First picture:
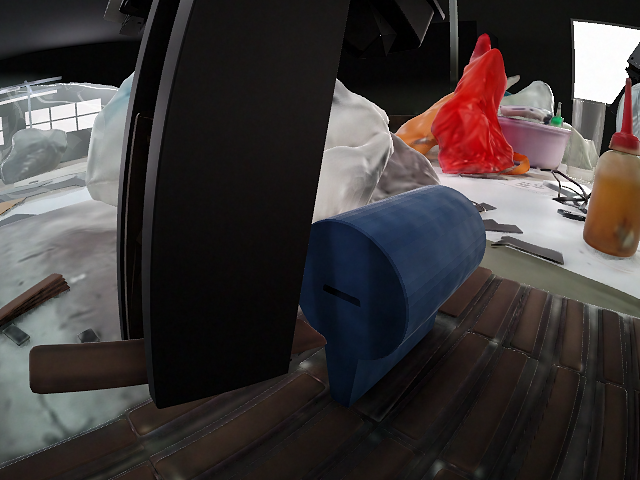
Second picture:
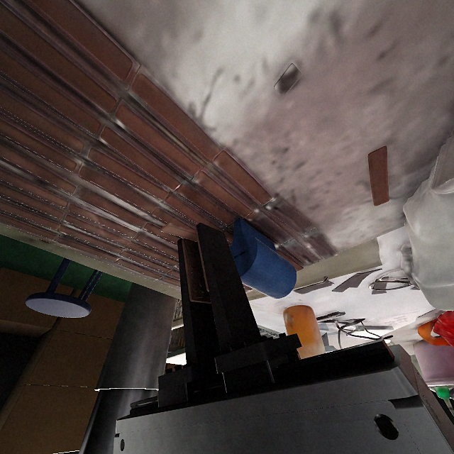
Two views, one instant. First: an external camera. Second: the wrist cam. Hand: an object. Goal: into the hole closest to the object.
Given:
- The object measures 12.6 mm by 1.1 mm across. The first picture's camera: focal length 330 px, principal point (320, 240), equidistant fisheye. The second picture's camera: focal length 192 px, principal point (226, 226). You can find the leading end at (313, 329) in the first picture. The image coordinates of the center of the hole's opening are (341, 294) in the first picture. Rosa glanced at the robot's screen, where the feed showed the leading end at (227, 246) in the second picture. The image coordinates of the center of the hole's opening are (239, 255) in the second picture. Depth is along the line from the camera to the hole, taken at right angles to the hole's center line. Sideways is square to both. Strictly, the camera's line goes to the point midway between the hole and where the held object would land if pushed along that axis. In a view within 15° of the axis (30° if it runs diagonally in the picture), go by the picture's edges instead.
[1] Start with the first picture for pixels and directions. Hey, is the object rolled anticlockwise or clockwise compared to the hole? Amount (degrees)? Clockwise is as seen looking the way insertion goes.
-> 5° clockwise
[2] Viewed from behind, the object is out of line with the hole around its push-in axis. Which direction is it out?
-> Clockwise
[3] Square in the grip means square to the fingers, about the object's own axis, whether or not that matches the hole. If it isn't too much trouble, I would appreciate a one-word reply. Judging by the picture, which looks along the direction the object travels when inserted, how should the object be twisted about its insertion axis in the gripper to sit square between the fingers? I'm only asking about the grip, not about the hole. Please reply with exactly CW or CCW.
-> CCW
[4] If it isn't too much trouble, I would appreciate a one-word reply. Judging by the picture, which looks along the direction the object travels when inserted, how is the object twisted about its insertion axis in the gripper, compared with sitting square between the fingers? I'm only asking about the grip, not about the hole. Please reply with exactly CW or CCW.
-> CW
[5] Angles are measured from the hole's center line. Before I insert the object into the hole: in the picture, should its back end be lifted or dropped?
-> Dropped
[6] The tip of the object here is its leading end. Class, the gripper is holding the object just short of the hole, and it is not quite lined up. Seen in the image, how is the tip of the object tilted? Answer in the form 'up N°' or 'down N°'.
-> down 15°
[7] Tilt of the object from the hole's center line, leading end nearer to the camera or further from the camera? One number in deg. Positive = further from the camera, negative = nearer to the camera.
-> 10
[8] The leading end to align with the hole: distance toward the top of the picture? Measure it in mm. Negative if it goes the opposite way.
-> 4.1
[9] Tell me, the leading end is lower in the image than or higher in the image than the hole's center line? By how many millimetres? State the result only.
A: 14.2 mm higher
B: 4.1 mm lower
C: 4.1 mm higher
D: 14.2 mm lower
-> B
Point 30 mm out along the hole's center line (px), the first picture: (251, 345)
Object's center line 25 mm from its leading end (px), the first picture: (226, 346)
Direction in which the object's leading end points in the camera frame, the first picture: [0.71, 0.03, 0.70]
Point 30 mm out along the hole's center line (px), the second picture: (214, 240)
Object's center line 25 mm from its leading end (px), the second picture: (208, 240)
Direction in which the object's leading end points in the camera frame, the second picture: [0.63, 0.27, 0.73]
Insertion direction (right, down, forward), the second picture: [0.71, 0.48, 0.52]
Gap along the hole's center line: 12.3 mm
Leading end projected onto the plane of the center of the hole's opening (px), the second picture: (237, 252)
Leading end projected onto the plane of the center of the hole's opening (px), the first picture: (345, 309)
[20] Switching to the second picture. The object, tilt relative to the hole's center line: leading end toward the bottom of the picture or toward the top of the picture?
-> Up
